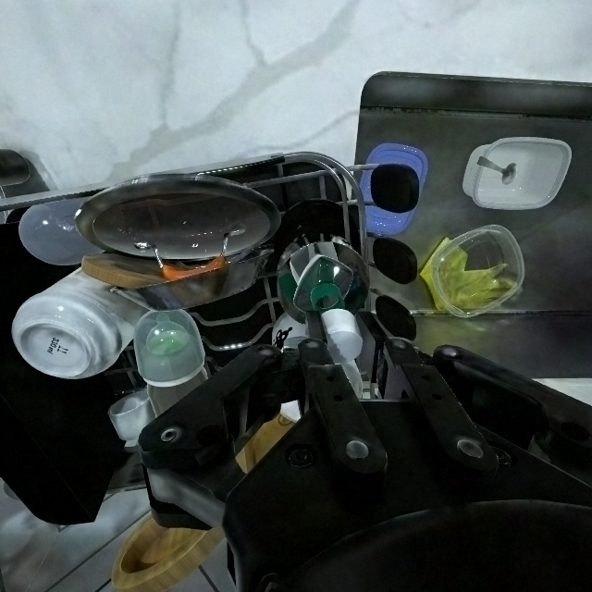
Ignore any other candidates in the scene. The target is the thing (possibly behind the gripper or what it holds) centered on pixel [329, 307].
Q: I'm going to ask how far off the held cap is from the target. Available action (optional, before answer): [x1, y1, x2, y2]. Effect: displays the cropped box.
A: [280, 260, 380, 360]
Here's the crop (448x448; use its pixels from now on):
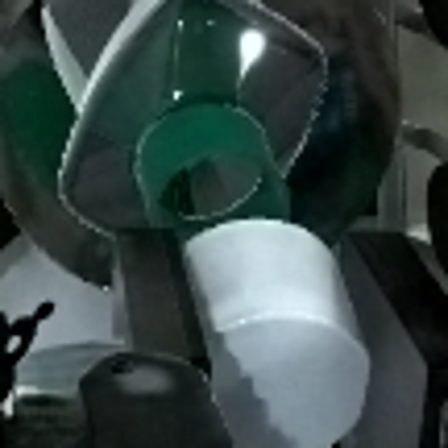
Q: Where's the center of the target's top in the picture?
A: [220, 213]
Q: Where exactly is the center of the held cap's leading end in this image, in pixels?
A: [247, 295]
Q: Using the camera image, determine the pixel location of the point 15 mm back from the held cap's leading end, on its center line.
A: [268, 376]
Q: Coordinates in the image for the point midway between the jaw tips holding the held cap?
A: [249, 315]
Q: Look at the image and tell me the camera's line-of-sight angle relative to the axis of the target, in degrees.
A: 29.2 degrees
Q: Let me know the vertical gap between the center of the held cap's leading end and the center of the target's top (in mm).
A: 27.7 mm
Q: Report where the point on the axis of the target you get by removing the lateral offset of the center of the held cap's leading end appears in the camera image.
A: [254, 316]
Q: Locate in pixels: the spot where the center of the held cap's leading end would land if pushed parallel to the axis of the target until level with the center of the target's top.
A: [213, 194]
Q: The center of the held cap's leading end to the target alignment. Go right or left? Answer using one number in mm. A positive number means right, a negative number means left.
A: 0.0
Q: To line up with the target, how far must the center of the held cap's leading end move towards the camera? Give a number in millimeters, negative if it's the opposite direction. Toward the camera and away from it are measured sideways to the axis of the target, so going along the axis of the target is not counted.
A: -3.2
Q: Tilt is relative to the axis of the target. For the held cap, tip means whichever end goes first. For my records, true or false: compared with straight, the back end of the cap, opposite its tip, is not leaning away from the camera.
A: False
